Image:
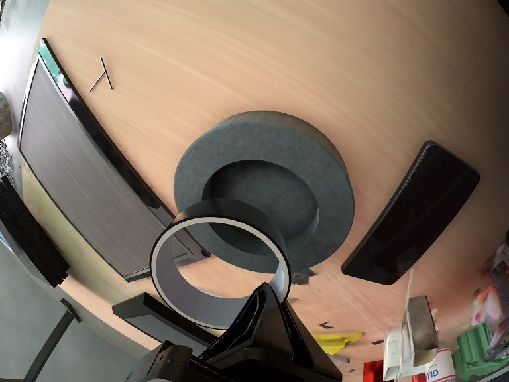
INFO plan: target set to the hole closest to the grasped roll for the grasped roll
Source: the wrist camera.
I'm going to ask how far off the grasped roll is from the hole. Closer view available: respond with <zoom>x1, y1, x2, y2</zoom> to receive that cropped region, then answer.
<zoom>130, 120, 380, 370</zoom>
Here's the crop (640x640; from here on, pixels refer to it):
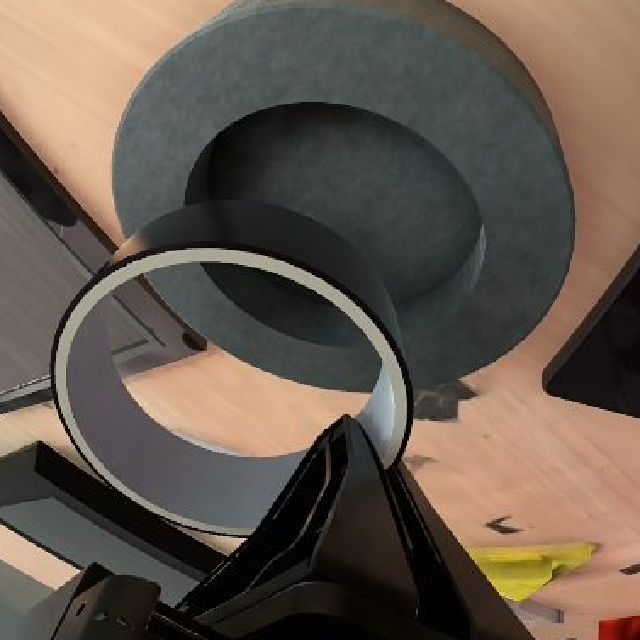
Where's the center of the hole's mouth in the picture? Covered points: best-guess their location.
(328, 244)
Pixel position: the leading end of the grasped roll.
(241, 350)
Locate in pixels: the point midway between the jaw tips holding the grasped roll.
(350, 444)
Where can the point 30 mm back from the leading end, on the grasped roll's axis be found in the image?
(224, 416)
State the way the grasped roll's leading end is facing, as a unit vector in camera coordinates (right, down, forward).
[0.02, -0.24, 0.97]
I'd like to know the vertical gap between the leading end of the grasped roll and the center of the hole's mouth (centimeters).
2.72 cm
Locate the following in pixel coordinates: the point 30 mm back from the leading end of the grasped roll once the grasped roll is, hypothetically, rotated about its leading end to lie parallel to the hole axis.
(203, 440)
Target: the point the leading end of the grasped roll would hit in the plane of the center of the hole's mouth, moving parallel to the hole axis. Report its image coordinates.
(269, 284)
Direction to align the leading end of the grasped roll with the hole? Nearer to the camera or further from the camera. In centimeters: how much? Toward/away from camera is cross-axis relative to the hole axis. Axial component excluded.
nearer, 2.35 cm
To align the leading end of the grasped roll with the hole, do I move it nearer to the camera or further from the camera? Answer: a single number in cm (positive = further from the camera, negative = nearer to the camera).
-2.35
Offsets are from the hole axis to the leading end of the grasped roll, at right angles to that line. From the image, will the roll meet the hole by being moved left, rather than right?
No
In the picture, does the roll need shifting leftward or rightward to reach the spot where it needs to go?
It needs shifting rightward.
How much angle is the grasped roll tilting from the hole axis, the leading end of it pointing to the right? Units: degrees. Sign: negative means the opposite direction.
-5
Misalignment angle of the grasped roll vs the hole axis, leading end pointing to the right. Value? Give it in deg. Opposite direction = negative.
-5
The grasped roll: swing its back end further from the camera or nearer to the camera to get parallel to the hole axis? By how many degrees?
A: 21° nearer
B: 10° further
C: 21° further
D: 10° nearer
C
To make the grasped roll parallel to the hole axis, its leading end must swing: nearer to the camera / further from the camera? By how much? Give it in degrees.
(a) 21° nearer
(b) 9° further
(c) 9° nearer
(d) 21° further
a
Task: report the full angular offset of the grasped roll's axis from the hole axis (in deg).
22°
